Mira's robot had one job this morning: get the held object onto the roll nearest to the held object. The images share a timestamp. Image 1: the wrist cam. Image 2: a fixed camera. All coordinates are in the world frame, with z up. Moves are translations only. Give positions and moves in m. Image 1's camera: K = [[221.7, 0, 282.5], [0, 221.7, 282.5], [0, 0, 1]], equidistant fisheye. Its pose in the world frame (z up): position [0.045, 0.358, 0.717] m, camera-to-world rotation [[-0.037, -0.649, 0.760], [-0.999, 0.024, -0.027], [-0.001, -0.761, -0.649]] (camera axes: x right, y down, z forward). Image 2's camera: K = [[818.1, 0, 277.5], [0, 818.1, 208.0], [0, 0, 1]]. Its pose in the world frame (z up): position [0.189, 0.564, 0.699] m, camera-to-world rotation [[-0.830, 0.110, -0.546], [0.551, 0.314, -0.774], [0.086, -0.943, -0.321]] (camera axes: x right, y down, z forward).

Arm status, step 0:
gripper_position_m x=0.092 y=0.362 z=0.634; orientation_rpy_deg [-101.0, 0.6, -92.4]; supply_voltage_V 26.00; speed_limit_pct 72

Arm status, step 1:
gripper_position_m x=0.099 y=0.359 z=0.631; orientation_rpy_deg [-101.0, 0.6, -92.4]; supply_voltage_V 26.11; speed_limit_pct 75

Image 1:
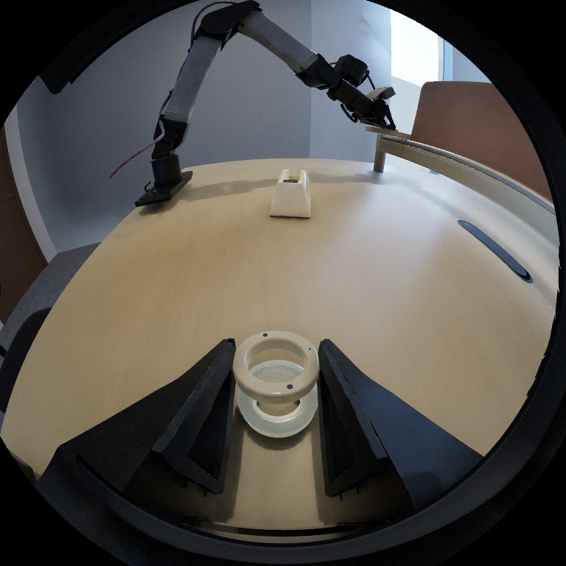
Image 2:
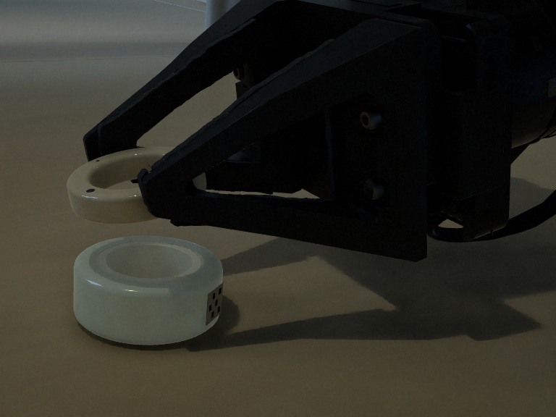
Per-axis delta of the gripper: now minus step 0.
x=0.007 y=-0.003 z=-0.003
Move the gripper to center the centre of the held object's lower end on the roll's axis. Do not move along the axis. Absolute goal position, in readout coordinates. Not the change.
x=0.095 y=0.359 z=0.631
